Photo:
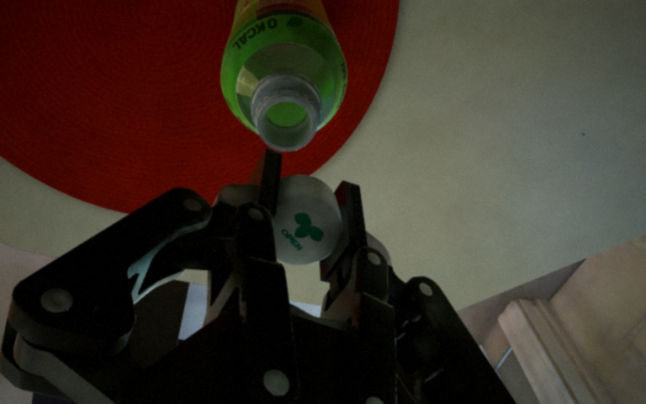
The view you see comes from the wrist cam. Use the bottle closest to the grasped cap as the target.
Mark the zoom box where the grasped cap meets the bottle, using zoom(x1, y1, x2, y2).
zoom(190, 50, 440, 300)
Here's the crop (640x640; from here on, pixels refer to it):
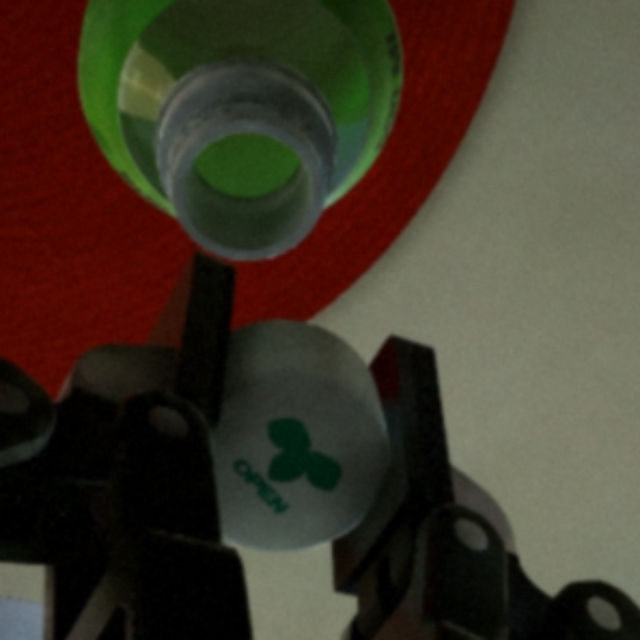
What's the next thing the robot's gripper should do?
Swing the grasped cap's back end 3.0° to the far side, pivoting on its leading end. Shift the grasped cap 2 mm left and 18 mm to the near side. Then push it straight on.
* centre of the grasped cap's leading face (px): [277, 407]
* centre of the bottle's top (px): [248, 192]
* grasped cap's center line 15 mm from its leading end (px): [283, 460]
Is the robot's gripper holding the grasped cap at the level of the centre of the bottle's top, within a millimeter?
no
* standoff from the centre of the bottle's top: 37 mm
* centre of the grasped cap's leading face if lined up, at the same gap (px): [254, 298]
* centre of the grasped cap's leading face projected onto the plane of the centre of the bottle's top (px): [267, 290]
